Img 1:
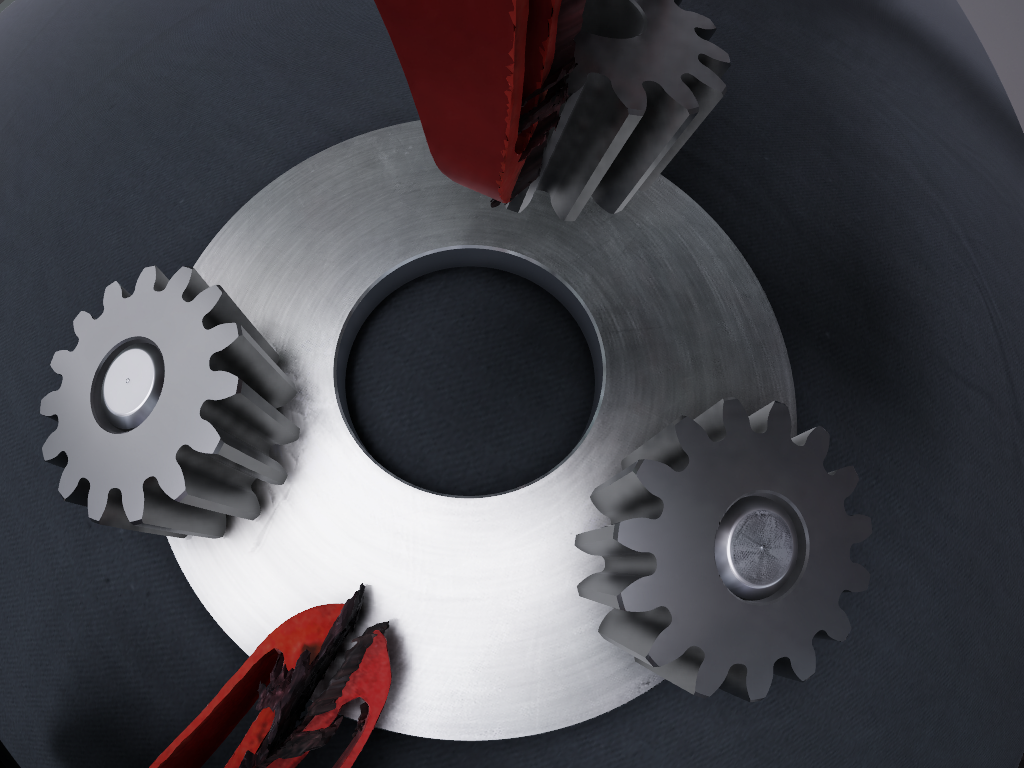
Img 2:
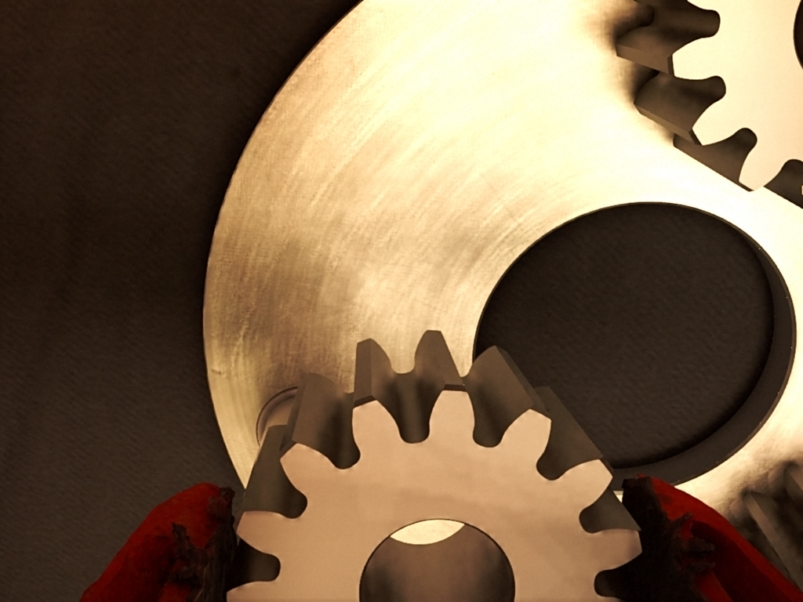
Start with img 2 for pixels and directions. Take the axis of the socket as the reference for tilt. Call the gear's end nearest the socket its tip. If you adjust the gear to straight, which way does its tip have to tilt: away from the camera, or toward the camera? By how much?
Toward the camera, 9 degrees
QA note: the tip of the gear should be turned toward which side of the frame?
Right
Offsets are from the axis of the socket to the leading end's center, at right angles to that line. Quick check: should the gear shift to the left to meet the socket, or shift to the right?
It should shift to the right.
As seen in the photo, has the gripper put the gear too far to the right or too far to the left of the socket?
It has put it too far to the left.
